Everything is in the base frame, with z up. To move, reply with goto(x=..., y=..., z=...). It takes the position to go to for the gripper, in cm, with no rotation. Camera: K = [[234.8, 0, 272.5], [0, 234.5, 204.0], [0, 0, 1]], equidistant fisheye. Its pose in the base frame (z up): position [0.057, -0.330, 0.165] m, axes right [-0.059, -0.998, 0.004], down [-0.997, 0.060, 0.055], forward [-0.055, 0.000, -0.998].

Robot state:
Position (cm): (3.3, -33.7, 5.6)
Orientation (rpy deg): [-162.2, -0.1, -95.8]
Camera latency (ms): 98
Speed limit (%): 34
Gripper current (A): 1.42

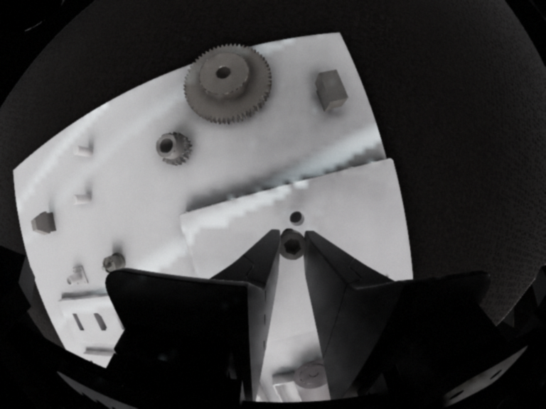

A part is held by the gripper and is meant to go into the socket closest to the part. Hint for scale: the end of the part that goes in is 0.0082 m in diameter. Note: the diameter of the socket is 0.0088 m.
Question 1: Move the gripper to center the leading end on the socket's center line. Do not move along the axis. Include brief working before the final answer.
Now at (3.3, -33.7, 5.6)
Move by (0.7, -0.7, 0.0)
x: 3.3 + 0.7 = 4.0
y: -33.7 - 0.7 = -34.4
z: 5.6 + 0.0 = 5.6
Answer: goto(x=4.0, y=-34.4, z=5.6)

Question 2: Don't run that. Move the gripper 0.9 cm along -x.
goto(x=2.4, y=-33.7, z=5.6)
